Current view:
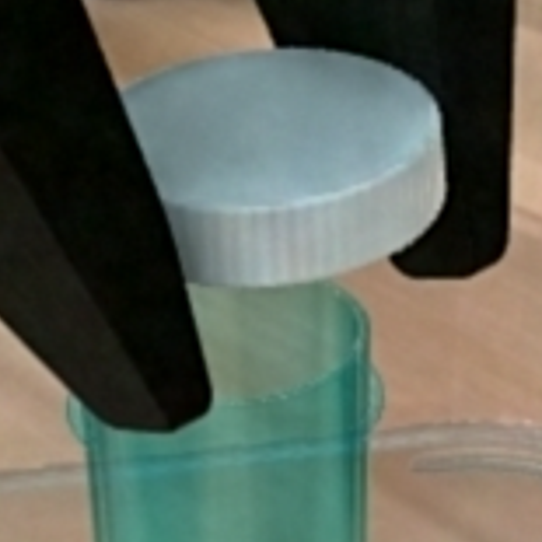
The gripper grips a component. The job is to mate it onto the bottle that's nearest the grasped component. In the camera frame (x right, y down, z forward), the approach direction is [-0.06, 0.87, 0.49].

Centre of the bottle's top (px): (224, 327)
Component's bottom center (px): (269, 200)
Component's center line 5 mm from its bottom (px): (263, 141)
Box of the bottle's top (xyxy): [75, 257, 370, 405]
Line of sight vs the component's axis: 62°
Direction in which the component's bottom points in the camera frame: [-0.01, 0.86, 0.52]
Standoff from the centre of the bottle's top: 12.9 mm
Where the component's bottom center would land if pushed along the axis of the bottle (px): (273, 347)
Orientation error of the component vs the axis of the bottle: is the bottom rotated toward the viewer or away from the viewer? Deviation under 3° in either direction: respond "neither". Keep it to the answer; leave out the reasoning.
neither
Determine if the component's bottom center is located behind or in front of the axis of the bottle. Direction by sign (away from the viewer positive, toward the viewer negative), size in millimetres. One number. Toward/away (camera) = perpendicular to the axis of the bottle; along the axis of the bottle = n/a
-3.3
